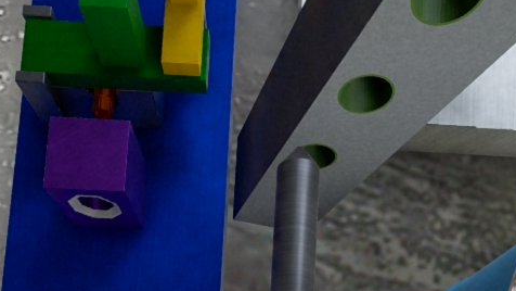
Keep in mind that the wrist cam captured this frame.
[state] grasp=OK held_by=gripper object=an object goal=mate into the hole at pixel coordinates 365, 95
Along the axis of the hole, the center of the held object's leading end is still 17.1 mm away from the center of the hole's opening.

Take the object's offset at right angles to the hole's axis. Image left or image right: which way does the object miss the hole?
Image left
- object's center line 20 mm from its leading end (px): [295, 216]
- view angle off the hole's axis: 53°

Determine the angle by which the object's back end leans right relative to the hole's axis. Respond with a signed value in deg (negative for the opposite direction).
-1

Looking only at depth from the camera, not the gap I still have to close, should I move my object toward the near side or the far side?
Toward the far side.

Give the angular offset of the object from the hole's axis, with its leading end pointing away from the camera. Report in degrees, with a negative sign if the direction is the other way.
-1

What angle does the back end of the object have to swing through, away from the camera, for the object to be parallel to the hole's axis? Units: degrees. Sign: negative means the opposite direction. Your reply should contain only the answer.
-1
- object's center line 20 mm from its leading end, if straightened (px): [296, 216]
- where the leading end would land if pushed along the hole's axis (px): [301, 91]
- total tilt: 1°
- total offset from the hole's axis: 18.4 mm
